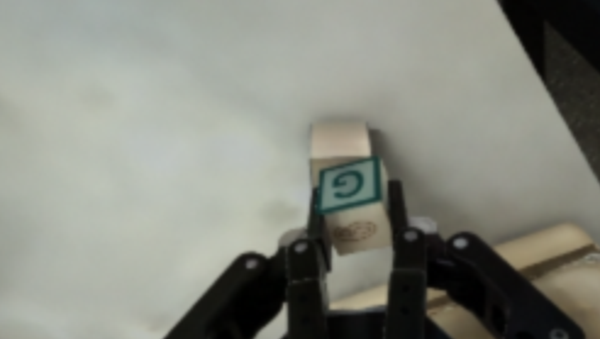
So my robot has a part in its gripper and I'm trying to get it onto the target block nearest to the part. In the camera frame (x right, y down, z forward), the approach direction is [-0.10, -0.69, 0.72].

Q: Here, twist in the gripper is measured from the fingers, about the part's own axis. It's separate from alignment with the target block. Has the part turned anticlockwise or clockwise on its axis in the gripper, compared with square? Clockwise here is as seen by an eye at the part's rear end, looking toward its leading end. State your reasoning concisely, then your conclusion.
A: Across its leading end, its midline runs from (330, 191) to (388, 177)
Square in the fingers, that would run from (328, 186) to (389, 181)
So it's rolled about 13° anticlockwise
Answer: anticlockwise
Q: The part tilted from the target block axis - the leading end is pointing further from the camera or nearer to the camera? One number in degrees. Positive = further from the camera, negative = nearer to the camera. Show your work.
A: If it were straight, the part would be seen about 41° from end-on
It's seen about 43° from end-on
Its rear end leans 43 - 41 = 2° further from the camera, so its leading end points nearer to the camera
Answer: -2
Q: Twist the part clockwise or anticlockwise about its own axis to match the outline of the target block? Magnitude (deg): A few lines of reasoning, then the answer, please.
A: Across its leading end, its midline runs from (330, 191) to (388, 177)
Matched to the target block, that would run from (328, 183) to (389, 184)
So it's rolled about 20° anticlockwise
Answer: 20° clockwise
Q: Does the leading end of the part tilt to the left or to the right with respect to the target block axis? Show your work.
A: Leading end at (359, 184)
20 mm back along its center line: (358, 214)
If it were straight, that would be at (362, 212)
The difference has a component of 3.5 px to the left
At about 2.2 px/mm, that's 3.5 / 2.2 = 1.6 mm
Its rear end leans asin(1.6 / 20) = 5° that way, so its leading end points to the right
Answer: right
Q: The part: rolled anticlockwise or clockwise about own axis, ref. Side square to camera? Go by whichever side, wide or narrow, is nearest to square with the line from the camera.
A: anticlockwise
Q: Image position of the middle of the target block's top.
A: (341, 181)
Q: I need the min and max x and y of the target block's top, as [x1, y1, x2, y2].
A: [308, 155, 373, 205]
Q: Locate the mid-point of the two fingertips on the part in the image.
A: (358, 198)
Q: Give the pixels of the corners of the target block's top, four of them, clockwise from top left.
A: (308, 157), (373, 155), (370, 202), (311, 205)
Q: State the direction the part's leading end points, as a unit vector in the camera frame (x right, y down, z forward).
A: [-0.02, -0.72, 0.69]
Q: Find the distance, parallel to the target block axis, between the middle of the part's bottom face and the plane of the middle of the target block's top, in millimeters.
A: 3.0 mm
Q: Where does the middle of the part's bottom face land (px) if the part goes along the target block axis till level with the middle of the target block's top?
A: (358, 180)
